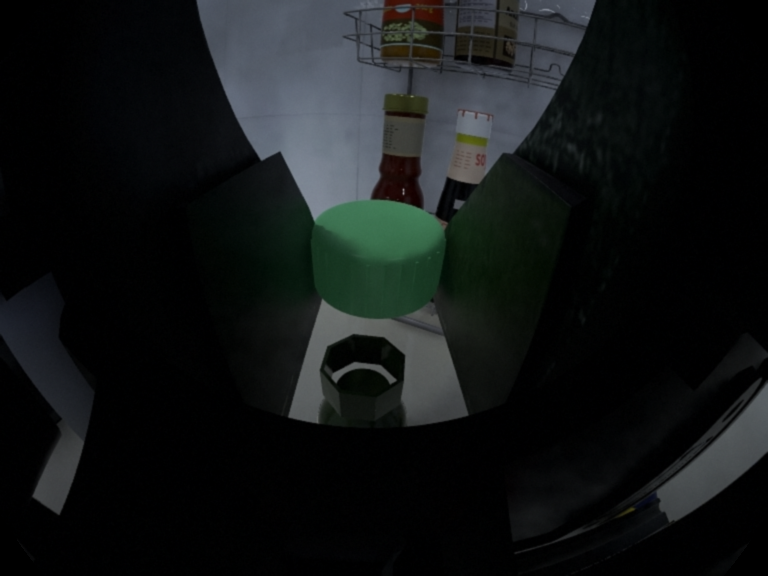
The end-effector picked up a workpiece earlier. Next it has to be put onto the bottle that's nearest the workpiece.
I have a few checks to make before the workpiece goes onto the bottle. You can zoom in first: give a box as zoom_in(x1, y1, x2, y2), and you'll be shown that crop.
zoom_in(220, 140, 510, 430)
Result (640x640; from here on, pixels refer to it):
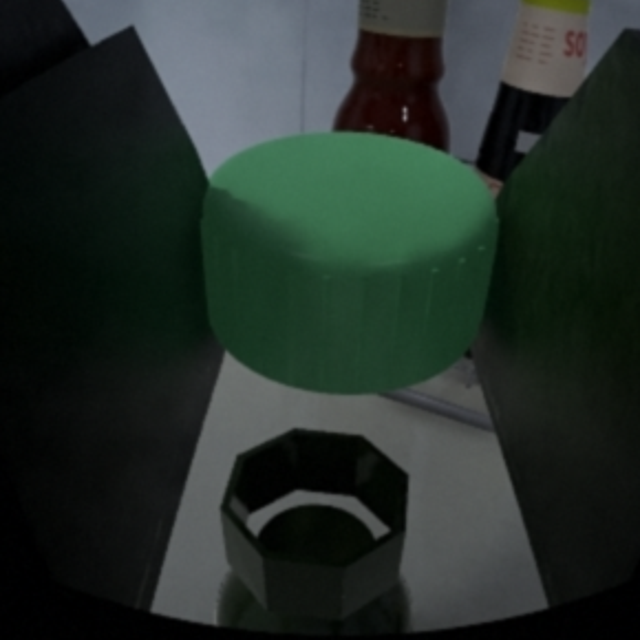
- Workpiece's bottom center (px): (343, 303)
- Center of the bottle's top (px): (317, 491)
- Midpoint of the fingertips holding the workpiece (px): (346, 226)
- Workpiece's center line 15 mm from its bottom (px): (349, 203)
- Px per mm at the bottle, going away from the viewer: 4.6
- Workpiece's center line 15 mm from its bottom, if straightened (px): (349, 199)
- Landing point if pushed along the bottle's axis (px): (335, 476)
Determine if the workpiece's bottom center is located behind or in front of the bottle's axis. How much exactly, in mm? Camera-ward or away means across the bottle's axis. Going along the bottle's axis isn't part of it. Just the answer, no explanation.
Behind, 3.5 mm
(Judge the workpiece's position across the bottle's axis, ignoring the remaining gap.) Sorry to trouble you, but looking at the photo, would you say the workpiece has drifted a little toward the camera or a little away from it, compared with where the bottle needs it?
away
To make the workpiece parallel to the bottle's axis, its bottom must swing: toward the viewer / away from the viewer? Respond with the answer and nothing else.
Toward
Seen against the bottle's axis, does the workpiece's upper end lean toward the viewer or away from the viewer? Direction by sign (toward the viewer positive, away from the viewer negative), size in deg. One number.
4
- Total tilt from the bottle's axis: 4°
